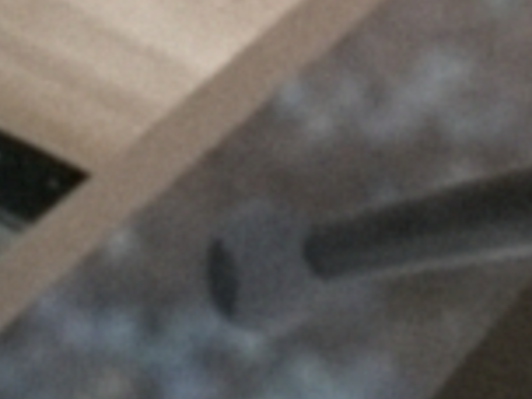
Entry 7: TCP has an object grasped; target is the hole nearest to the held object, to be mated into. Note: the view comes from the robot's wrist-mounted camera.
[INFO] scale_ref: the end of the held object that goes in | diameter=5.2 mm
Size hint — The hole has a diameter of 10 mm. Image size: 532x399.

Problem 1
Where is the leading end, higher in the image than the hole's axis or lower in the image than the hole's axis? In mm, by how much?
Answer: 0 mm

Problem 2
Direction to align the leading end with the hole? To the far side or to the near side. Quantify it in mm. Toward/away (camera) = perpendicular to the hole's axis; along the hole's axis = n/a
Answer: 4 mm to the near side

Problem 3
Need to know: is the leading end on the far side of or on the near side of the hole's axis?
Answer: far side
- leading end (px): (322, 252)
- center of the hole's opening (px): (265, 267)
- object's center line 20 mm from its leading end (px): (424, 229)
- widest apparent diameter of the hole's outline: 135 px
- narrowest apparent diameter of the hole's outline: 125 px
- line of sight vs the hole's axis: 20°
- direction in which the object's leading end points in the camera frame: [-0.39, 0.21, 0.90]
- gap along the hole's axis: 1 mm
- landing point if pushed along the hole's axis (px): (317, 253)
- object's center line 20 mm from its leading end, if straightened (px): (424, 229)
